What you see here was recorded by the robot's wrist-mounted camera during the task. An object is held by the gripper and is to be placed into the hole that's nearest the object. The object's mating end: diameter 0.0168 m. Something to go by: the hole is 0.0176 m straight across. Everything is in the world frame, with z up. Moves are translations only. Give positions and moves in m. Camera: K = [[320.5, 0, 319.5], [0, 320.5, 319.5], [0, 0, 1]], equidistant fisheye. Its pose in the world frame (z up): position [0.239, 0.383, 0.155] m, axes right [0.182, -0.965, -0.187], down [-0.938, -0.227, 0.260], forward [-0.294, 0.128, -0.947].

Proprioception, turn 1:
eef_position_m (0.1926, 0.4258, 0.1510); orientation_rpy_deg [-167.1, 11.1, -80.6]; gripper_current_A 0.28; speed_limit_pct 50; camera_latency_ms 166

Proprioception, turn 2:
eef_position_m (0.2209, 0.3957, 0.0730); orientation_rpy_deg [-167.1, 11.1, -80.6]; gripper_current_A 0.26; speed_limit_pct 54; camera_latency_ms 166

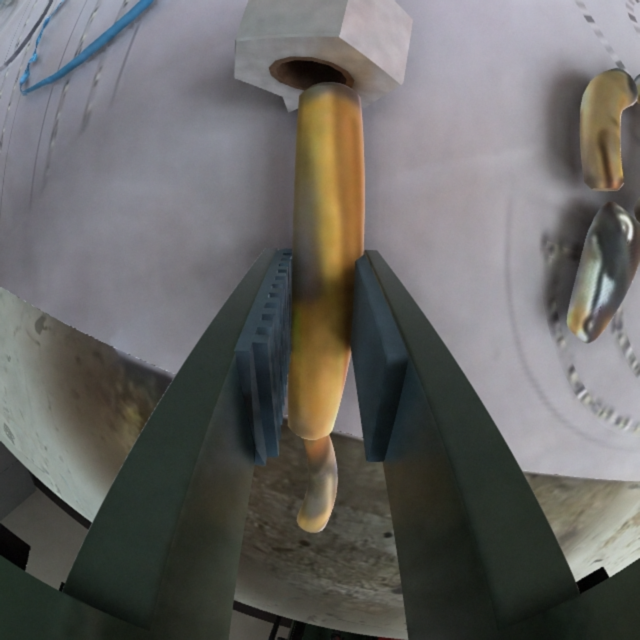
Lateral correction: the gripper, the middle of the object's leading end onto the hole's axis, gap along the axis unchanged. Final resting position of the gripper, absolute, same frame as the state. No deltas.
(0.2209, 0.4000, 0.0786)
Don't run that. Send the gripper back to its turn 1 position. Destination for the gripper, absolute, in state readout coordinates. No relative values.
(0.1926, 0.4258, 0.1510)
